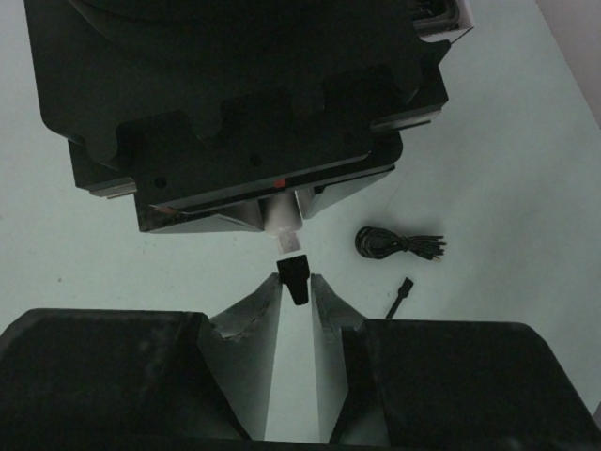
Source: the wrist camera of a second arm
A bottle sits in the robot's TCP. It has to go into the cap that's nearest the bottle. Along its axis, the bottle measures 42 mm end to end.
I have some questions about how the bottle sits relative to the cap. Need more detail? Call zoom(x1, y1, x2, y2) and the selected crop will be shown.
zoom(230, 180, 330, 280)
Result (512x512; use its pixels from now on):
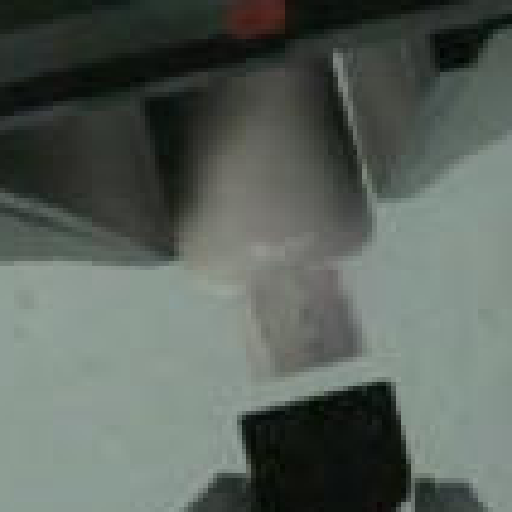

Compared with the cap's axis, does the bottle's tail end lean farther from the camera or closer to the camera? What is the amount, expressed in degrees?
0 degrees

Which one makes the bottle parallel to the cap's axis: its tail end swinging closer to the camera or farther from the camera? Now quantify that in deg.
0 degrees

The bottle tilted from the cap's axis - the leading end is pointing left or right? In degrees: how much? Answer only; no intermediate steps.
right, 1 degree

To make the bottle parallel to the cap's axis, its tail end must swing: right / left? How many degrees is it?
right, 1 degree
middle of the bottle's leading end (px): (311, 370)
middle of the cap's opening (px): (313, 397)
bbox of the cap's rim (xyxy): [248, 381, 378, 413]
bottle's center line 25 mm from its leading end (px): (250, 130)
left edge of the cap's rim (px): (248, 413)
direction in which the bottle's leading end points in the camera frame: [0.25, 0.96, -0.09]
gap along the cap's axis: 2.7 mm
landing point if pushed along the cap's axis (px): (318, 396)
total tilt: 1 degree
